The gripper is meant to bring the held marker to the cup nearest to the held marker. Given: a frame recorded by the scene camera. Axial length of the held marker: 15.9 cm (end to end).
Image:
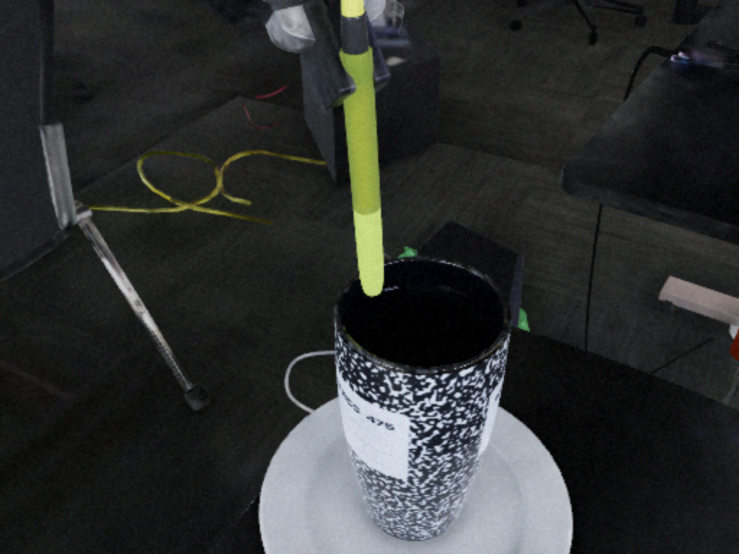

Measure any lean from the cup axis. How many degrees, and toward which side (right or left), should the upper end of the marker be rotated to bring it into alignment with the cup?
3° to the right
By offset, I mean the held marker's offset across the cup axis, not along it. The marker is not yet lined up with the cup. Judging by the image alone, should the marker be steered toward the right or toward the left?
Toward the right
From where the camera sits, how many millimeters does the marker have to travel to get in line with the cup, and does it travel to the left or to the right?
24.5 mm, to the right
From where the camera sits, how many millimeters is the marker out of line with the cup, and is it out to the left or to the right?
24.5 mm, to the left
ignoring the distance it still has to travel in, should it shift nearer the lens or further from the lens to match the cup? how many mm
nearer the lens, 8.2 mm
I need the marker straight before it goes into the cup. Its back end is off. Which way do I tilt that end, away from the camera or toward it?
Away from the camera.
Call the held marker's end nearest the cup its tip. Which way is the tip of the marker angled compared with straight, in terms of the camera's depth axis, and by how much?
Away from the camera, 3°
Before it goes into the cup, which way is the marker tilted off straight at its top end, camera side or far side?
Camera side
